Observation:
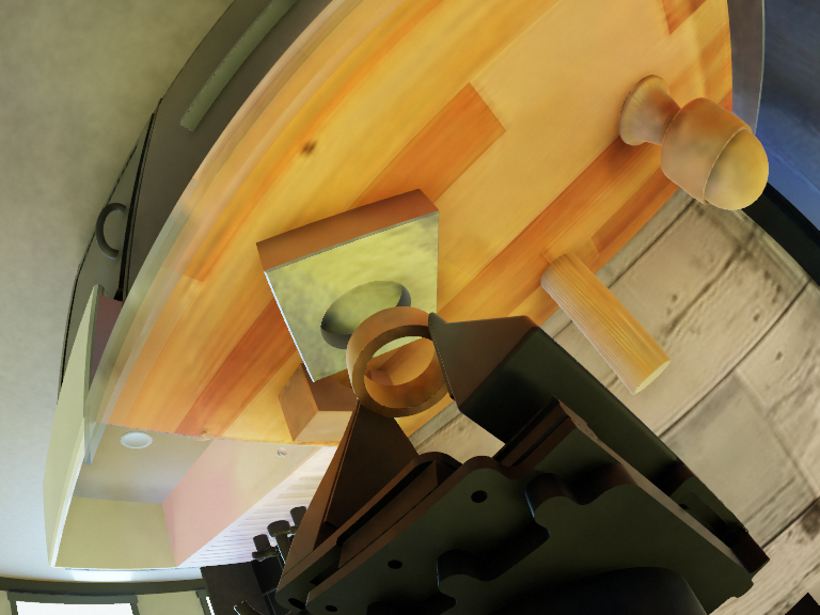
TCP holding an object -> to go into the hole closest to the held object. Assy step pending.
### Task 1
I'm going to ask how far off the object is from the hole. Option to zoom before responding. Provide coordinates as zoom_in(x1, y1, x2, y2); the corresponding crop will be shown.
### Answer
zoom_in(270, 190, 500, 420)
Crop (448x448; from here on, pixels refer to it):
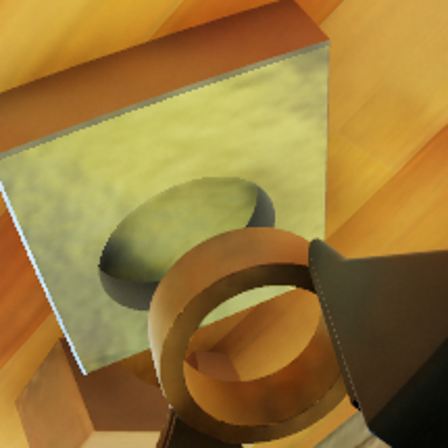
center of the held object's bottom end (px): [247, 318]
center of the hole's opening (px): [189, 248]
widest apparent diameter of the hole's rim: 190 px
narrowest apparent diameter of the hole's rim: 115 px
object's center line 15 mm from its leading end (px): [267, 359]
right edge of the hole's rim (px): [272, 204]
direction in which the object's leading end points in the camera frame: [-0.27, -0.41, 0.87]
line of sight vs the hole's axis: 53°
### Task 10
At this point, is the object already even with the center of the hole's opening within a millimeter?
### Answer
no
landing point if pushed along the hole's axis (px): [204, 239]
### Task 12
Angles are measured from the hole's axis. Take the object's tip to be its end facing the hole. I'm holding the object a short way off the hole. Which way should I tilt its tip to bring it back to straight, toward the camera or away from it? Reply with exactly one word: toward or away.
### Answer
toward
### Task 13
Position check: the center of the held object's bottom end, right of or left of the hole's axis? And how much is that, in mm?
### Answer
right, 3.7 mm
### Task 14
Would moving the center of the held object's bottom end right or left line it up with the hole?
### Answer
left
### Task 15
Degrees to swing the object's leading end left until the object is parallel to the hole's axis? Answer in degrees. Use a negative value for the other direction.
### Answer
2
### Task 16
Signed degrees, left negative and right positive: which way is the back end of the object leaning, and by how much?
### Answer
-2°
